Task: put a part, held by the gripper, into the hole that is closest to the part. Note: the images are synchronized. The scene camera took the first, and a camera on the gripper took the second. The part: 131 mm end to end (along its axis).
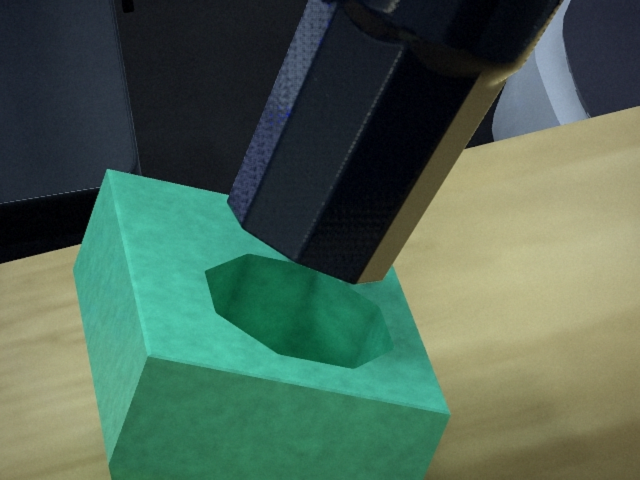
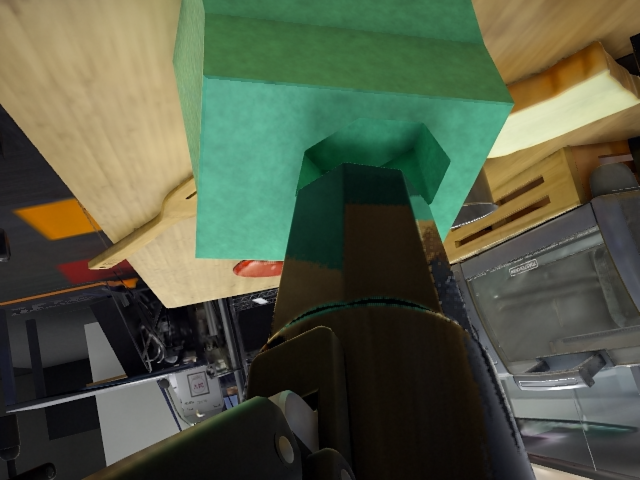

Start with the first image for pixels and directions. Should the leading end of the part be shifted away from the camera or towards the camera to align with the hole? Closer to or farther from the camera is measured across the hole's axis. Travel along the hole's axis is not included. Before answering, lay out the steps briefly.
The first image: leading end at [303, 242], hole at [299, 309]
The second image: leading end at [359, 220], hole at [372, 178]
Let g be the gap along the axis, d the offset away from the first image's camera, and s the offset to the right in the first image
s ≈ -6.3 mm
In the first image it looks 20.0 mm out along the axis: 0.89 g + 0.46 d = 20.0
In the second image it looks 14.3 mm out along the axis: 0.71 g - 0.49 d - 0.51 s = 14.3
Solving: g = 19.5 mm, d = 5.7 mm
Answer: towards

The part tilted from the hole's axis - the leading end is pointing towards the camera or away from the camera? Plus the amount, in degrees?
11° towards

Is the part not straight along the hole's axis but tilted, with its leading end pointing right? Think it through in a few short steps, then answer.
Leading end at [303, 242]
50 mm back along its center line: [375, 102]
If it were straight, that would be at [356, 104]
The difference has a component of 16.4 px right
At about 3.27 px/mm, that's 16.4 / 3.27 = 5.0 mm
Its rear end leans asin(5.0 / 50) = 6° that way, so its leading end points left
Answer: no
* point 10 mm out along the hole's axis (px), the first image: [309, 283]
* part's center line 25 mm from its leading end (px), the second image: [361, 262]
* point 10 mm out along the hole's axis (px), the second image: [376, 196]
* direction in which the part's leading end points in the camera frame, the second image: [0.01, -0.63, 0.78]
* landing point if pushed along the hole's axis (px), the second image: [352, 184]
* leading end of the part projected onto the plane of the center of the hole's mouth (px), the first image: [283, 294]

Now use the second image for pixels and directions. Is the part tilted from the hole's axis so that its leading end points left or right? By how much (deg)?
4° right

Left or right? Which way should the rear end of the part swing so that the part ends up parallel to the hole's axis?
right
